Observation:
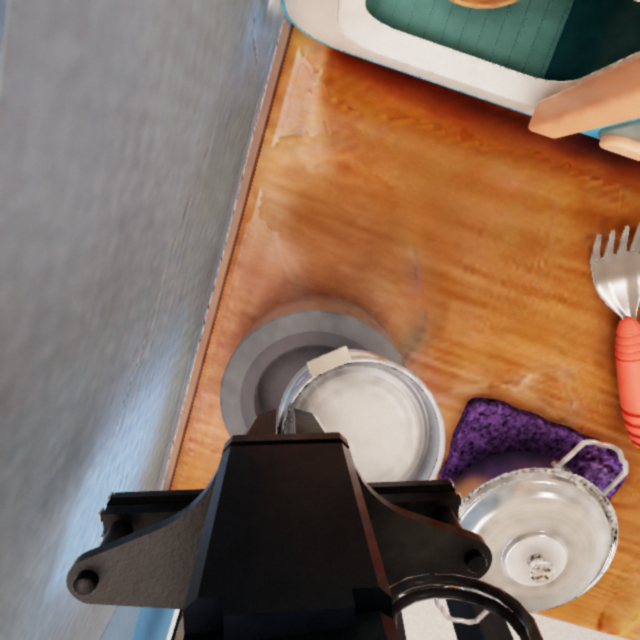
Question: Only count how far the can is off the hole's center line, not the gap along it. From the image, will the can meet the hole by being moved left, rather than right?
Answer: Yes
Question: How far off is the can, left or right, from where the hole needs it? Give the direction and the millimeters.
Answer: 16.7 mm right
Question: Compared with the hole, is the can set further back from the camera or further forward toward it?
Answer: Further forward
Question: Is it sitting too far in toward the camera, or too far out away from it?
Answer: Too far in toward the camera
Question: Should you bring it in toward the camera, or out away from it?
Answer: Out away from it
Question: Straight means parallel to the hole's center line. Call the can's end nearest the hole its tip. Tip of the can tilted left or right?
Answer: Left
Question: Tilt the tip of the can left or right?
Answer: Right
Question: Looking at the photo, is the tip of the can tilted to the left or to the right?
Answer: To the left.
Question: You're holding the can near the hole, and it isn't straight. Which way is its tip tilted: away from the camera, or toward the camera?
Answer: away
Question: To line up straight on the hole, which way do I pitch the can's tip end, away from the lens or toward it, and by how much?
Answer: Toward the lens, 14.0°
